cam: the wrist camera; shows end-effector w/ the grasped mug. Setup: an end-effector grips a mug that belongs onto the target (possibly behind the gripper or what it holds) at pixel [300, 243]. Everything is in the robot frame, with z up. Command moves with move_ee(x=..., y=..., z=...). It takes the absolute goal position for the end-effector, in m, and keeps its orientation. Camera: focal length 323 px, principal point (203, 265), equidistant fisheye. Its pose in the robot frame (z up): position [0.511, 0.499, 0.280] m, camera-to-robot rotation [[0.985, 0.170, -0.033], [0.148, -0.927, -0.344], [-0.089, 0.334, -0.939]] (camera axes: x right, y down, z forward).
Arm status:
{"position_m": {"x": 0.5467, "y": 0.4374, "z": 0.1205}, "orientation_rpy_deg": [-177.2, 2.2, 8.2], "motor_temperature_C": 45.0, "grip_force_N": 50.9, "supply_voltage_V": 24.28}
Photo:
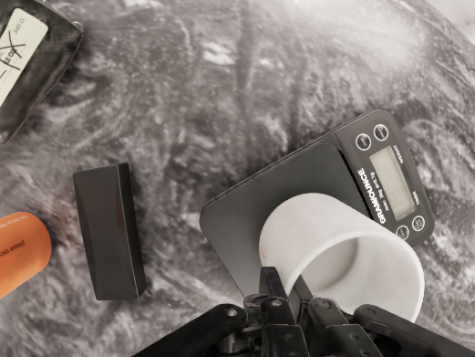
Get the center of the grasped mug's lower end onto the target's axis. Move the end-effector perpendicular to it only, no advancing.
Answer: move_ee(x=0.5435, y=0.4324, z=0.1205)
